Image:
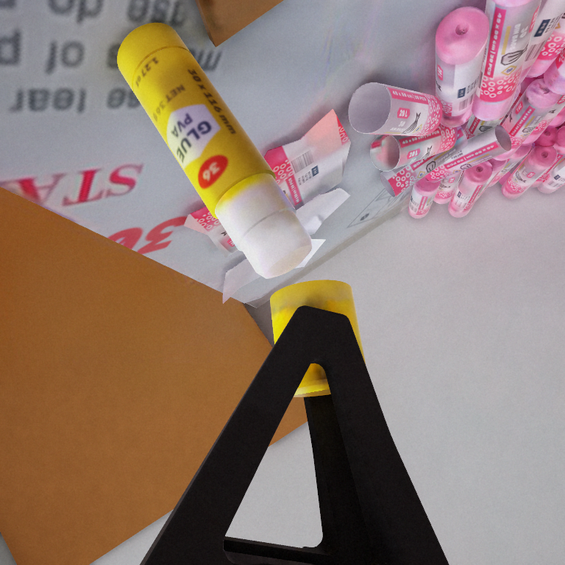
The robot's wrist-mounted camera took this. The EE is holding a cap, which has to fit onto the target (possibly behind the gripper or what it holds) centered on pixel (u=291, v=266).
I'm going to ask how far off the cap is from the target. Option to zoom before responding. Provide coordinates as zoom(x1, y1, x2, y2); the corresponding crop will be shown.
zoom(230, 210, 440, 420)
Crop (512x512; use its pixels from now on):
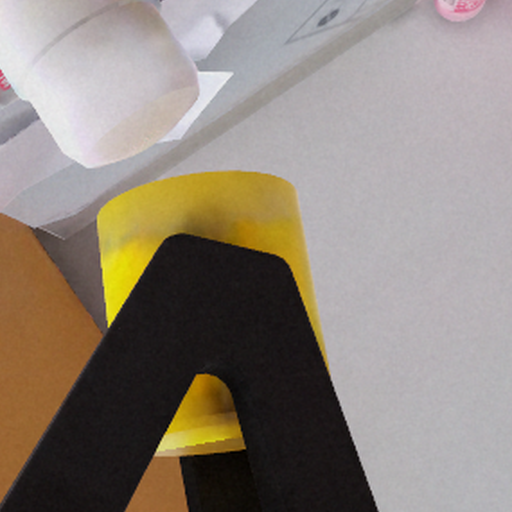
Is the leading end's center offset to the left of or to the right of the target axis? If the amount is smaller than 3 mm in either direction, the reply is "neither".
neither
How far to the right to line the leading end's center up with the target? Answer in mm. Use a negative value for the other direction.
0.1
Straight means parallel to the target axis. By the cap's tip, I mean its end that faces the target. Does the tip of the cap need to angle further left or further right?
Further left
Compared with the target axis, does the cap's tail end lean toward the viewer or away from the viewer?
toward
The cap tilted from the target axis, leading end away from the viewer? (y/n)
yes
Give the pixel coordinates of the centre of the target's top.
[149, 137]
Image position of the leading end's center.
[197, 209]
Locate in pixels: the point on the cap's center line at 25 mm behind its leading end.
[225, 404]
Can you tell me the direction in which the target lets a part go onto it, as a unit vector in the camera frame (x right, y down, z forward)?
[-0.54, -0.81, 0.22]
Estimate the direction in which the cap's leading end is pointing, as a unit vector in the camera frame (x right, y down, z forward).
[-0.11, -0.92, 0.37]
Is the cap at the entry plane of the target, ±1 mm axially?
no
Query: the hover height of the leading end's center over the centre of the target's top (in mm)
11.5 mm
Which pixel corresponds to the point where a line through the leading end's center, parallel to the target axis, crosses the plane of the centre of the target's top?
[148, 137]
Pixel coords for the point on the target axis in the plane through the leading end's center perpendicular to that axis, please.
[197, 209]
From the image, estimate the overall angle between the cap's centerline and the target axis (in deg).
27°
